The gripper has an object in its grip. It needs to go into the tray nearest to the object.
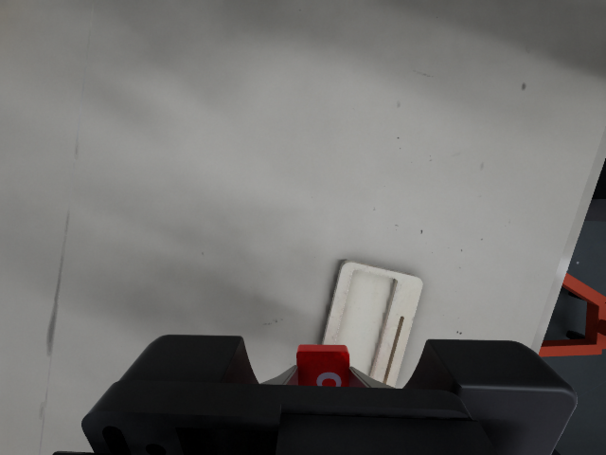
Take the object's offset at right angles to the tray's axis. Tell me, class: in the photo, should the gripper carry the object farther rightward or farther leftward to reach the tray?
It should carry it farther rightward.
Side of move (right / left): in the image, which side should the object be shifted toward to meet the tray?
Right
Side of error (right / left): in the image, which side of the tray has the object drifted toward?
Left
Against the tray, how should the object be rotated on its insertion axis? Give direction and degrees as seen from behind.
Clockwise 14°
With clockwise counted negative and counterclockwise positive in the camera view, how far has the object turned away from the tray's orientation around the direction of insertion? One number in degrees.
+14°
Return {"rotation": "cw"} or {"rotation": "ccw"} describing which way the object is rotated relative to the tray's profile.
{"rotation": "ccw"}
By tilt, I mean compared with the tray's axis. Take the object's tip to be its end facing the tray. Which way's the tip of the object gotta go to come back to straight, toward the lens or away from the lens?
Toward
